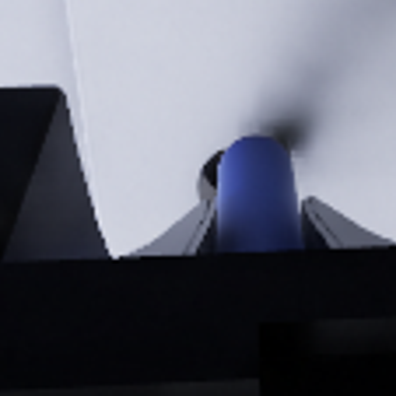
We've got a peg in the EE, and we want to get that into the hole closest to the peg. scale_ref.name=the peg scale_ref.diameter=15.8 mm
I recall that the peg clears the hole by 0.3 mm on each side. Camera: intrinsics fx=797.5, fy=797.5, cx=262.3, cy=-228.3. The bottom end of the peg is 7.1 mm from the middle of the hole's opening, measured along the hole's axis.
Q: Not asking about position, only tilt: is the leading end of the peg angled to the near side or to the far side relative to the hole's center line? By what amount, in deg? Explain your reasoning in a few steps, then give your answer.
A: If it were straight, the peg would be seen about 25° from end-on
It's seen about 24° from end-on
Its tail end leans 25 - 24 = 1° to the near side, so its leading end points to the far side
Answer: far side, 1°
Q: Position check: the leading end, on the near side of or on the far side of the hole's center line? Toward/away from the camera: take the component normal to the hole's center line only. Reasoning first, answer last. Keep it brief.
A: Leading end at [255, 171], hole at [236, 186]
Gap along the axis ≈ 7.1 mm
Pushed straight in, it lands at [254, 156]
Its miss has a component of 28.0 px to the near side
Scale that way ≈ 4.65 px/mm
Offset = 28.0 / 4.65 = 6.0 mm
Answer: near side
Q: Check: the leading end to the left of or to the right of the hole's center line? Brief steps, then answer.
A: Leading end at [255, 171], hole at [236, 186]
Gap along the axis ≈ 7.1 mm
Pushed straight in, it lands at [254, 156]
Its miss has a component of 19.7 px right
Scale that way ≈ 4.58 px/mm
Offset = 19.7 / 4.58 = 4.3 mm
Answer: right
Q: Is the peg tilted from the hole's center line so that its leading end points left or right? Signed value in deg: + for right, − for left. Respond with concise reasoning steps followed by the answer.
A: Leading end at [255, 171]
20 mm back along its center line: [258, 221]
If it were straight, that would be at [259, 222]
The difference has a component of 1.2 px left
At about 5.41 px/mm, that's 1.2 / 5.41 = 0.2 mm
Its tail end leans asin(0.2 / 20) = 1° that way, so its leading end points right
Answer: 1
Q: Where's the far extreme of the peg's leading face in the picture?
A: [257, 210]
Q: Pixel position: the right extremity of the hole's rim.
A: [274, 183]
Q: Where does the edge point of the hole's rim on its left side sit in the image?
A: [197, 188]
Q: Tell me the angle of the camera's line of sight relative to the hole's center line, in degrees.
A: 25°
